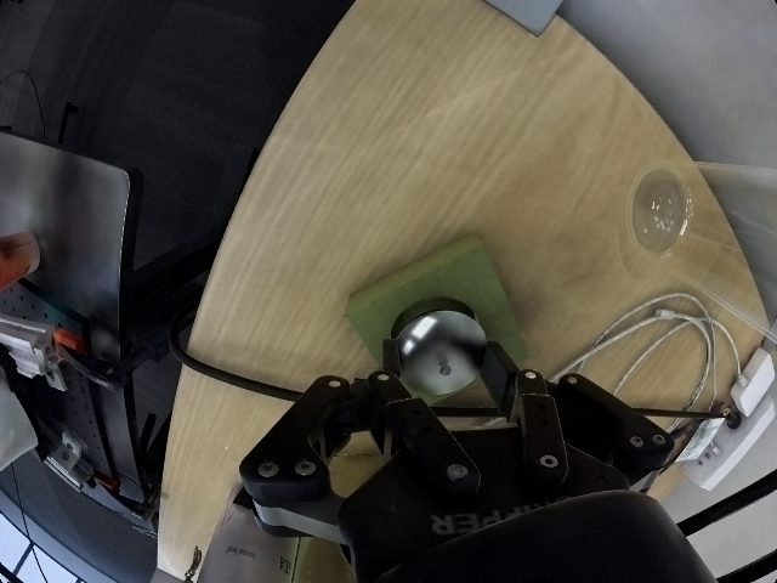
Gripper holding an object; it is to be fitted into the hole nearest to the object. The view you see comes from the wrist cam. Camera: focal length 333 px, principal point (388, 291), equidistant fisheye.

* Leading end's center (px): (438, 348)
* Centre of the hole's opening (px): (436, 339)
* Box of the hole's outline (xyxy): [389, 296, 480, 376]
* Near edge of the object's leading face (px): (428, 311)
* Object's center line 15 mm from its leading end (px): (443, 363)
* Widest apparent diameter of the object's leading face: 85 px
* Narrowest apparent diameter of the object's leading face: 72 px
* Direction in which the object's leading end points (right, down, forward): [-0.02, -0.34, 0.94]
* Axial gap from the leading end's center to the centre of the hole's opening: 18.3 mm
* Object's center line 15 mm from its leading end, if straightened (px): (442, 363)
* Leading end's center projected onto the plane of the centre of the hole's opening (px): (434, 332)

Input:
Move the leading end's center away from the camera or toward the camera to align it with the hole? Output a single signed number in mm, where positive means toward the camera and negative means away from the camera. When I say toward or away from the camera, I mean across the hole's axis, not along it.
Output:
-4.8

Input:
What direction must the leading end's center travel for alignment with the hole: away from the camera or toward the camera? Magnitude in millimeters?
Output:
4.8 mm away
